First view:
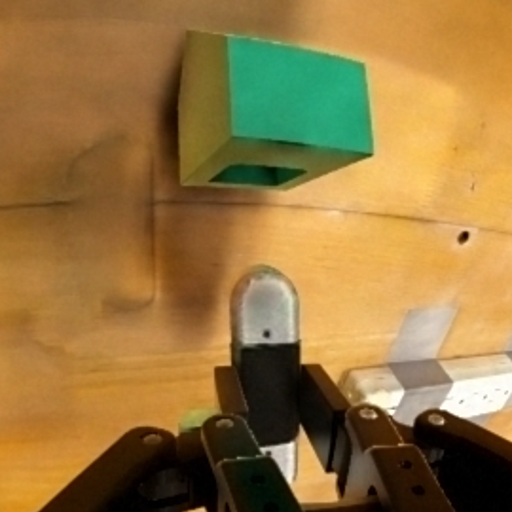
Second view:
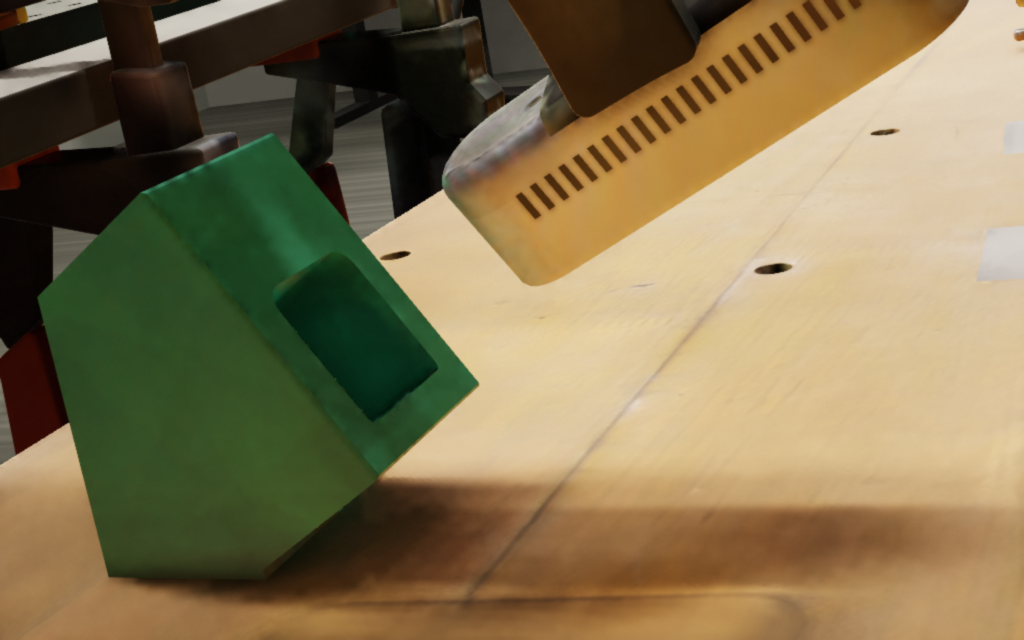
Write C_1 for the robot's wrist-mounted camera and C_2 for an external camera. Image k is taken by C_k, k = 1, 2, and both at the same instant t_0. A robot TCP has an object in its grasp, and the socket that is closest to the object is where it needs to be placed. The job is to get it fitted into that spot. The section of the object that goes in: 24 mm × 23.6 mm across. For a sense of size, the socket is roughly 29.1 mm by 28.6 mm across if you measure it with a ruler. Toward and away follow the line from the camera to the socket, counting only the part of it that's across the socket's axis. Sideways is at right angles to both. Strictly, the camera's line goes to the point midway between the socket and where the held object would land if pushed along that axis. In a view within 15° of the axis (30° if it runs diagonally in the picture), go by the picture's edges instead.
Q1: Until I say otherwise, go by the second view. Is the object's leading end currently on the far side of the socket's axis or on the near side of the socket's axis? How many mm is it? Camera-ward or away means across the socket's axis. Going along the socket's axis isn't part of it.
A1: 1 mm to the far side
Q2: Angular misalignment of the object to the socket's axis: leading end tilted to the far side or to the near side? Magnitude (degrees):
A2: 4 deg to the near side
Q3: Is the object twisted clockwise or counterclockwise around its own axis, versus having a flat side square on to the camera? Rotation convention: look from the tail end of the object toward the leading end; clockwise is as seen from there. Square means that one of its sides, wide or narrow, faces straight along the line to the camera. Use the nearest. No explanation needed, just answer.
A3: Counterclockwise
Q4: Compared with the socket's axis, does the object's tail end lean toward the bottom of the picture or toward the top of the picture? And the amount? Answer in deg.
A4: 6 deg down
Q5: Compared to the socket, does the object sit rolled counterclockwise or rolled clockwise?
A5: Counterclockwise
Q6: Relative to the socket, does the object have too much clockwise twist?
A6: No.
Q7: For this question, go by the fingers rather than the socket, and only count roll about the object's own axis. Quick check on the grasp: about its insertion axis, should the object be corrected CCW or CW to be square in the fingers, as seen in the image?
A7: CW
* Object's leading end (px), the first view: (261, 266)
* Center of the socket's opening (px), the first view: (256, 175)
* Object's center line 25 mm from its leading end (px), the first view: (263, 336)
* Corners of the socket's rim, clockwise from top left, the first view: (206, 182), (231, 163), (312, 170), (276, 186)
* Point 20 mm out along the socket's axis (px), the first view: (258, 231)
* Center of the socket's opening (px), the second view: (356, 332)
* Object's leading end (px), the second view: (480, 225)
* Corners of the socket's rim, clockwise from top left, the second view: (264, 292), (340, 245), (440, 368), (373, 425)
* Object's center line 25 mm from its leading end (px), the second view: (598, 146)
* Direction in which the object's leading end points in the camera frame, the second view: [-0.77, 0.49, 0.41]
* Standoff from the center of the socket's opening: 32 mm
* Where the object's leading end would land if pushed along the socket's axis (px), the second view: (357, 330)
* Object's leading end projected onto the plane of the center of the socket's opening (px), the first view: (258, 176)
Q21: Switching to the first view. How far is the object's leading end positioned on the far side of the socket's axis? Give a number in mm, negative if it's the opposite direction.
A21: 0
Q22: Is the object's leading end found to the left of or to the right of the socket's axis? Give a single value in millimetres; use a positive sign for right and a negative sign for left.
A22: +1
